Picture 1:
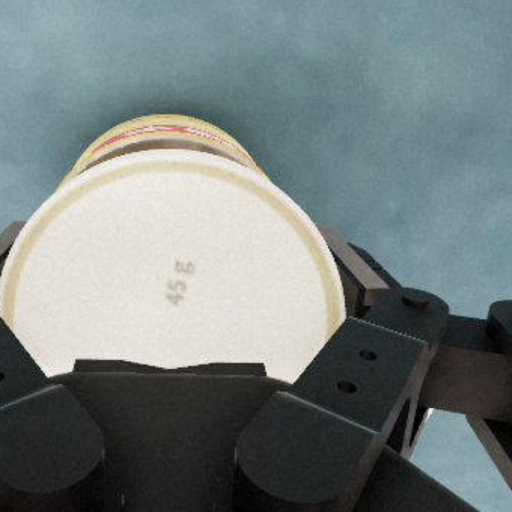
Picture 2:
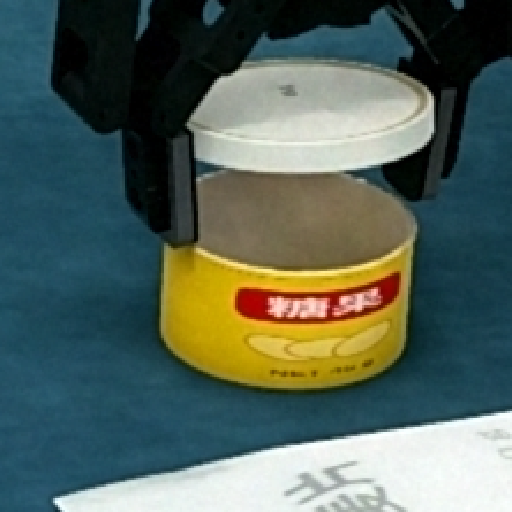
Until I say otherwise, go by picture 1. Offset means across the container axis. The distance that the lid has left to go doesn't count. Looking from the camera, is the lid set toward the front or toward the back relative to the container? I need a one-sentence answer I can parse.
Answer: It is set toward the back.
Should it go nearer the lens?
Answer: Yes
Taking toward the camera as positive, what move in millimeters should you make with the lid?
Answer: 0.9 mm
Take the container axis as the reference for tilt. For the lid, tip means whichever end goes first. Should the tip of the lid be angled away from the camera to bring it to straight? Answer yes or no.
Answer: no
